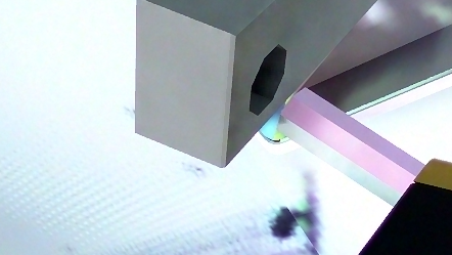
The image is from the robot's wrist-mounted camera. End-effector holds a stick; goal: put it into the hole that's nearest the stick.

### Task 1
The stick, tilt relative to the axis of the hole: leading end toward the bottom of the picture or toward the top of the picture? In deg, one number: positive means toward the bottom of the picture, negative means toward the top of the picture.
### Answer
-11

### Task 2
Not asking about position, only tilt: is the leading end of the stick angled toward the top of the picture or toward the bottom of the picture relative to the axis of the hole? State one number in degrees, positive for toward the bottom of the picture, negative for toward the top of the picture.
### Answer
-11

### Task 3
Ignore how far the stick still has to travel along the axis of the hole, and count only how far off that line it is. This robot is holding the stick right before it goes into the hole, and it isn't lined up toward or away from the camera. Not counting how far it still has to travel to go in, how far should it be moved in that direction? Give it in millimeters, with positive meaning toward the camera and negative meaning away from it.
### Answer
+3.8 mm

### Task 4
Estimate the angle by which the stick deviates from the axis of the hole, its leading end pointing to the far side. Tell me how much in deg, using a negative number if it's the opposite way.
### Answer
+3

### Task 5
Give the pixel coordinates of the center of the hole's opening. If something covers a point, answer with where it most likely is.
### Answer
(268, 80)

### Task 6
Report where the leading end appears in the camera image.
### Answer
(293, 110)

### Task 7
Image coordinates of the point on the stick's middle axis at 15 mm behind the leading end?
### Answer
(377, 165)

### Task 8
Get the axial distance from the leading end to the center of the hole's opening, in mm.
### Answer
4.0
